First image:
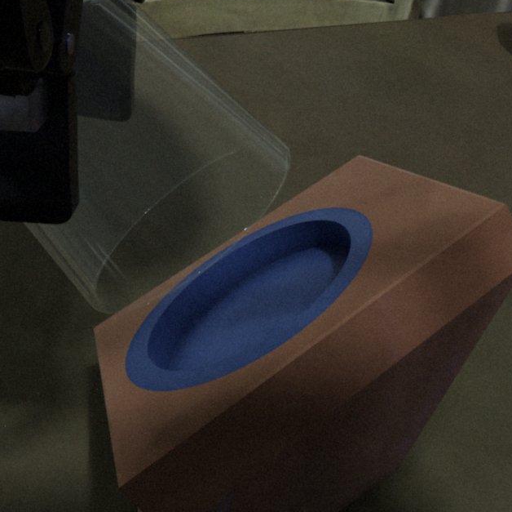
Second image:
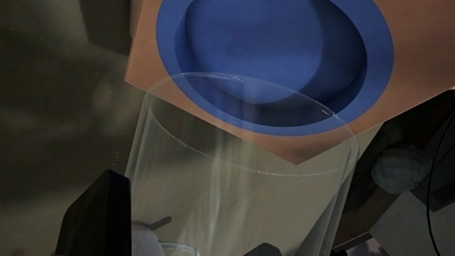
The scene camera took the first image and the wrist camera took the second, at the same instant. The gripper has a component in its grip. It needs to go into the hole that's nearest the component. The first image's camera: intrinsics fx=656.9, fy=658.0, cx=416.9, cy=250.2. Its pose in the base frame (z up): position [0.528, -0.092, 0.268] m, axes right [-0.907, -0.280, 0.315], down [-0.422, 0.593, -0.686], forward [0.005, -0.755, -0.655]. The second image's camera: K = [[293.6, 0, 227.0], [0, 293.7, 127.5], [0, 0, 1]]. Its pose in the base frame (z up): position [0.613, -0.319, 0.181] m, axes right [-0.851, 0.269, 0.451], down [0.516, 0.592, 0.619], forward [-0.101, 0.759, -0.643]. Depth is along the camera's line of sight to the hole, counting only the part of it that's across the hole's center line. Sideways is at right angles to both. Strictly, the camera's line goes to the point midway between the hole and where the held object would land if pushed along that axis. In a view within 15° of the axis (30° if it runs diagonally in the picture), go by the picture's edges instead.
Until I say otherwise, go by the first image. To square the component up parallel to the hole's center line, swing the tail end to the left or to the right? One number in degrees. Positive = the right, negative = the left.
7.5
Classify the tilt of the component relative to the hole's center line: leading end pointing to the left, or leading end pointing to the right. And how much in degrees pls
7.5° right
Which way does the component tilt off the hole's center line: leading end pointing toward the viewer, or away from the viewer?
away
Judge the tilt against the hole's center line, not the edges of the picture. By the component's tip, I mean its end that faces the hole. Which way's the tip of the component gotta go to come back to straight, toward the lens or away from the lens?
Toward
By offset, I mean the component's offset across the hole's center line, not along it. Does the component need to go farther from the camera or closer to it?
Farther from the camera, by 1.8 mm.
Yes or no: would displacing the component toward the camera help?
No
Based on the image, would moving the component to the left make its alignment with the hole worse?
Yes
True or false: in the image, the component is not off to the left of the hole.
False
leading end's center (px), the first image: x=191, y=220
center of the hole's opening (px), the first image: x=249, y=287
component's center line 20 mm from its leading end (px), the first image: x=146, y=172
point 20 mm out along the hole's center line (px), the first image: x=216, y=240
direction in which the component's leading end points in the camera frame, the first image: [0.48, 0.69, 0.55]
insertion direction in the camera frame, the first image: [0.41, 0.79, 0.47]
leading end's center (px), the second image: x=245, y=136
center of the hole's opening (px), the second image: x=263, y=70
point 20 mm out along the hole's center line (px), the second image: x=252, y=108
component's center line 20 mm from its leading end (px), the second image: x=231, y=189
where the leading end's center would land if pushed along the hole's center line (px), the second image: x=263, y=77
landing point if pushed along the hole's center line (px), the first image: x=242, y=294
